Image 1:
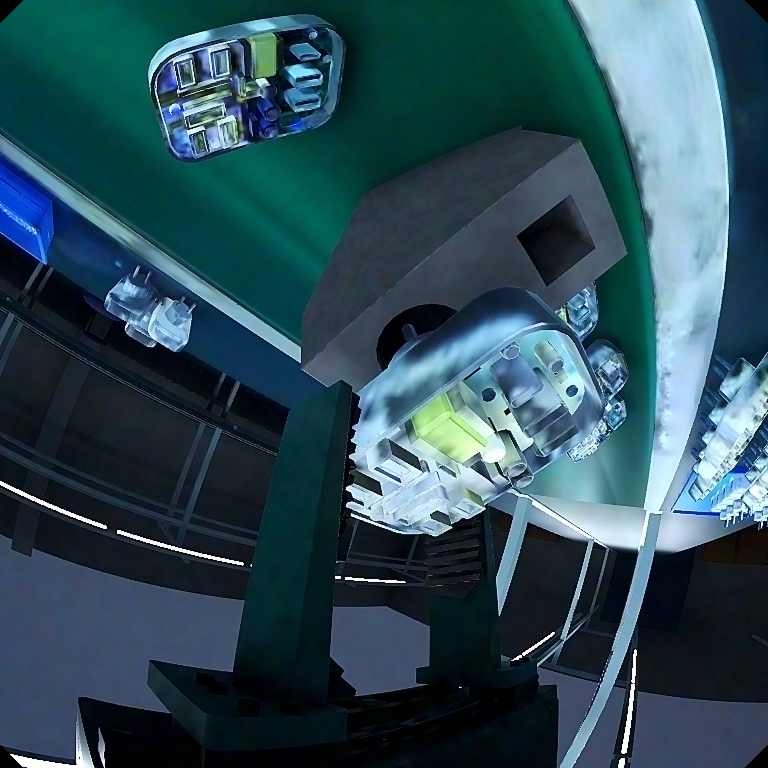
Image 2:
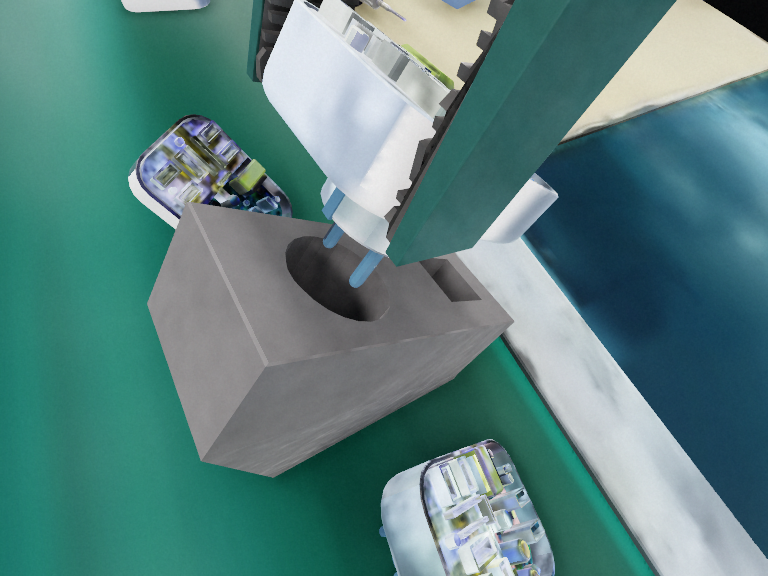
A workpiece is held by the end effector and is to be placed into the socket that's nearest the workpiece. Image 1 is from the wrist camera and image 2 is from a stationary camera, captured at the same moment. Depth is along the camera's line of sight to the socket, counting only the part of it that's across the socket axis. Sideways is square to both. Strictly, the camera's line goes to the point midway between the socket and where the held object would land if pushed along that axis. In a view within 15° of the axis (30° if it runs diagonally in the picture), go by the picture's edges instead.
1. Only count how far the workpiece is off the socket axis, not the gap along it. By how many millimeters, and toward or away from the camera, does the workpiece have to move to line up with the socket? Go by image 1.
4.3 mm away from the camera.
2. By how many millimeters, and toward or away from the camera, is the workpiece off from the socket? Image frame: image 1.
4.3 mm toward the camera.
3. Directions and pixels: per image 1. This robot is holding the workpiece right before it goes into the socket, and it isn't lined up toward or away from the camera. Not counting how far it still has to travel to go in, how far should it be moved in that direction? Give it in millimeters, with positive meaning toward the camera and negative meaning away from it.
-4.3 mm
